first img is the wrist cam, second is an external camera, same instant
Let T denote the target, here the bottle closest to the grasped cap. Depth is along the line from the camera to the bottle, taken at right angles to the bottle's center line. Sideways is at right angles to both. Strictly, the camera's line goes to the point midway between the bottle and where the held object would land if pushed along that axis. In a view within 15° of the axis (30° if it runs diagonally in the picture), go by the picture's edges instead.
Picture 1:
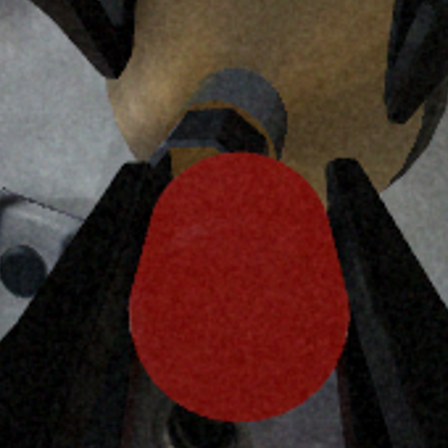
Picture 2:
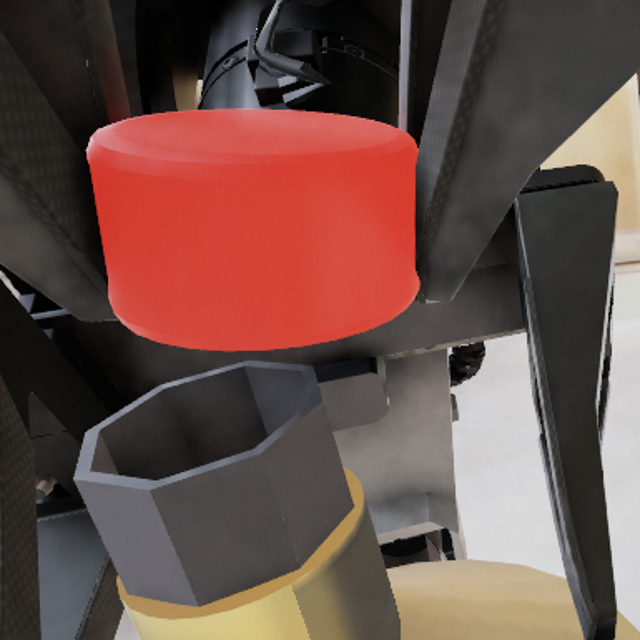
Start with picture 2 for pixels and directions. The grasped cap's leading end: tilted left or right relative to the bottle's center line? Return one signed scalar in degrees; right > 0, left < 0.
-10.2
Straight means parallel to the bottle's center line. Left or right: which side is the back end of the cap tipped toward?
Right
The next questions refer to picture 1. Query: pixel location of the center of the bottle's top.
(198, 200)
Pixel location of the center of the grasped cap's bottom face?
(239, 234)
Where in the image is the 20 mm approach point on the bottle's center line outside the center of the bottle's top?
(167, 267)
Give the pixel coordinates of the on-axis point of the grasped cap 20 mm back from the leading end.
(238, 323)
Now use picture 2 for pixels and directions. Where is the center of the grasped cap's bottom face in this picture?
(278, 298)
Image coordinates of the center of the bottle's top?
(206, 416)
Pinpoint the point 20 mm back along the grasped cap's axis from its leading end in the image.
(265, 129)
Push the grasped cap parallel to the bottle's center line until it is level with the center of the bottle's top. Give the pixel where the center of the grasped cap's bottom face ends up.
(304, 384)
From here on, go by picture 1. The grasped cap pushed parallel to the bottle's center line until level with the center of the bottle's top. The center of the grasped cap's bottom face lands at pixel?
(250, 197)
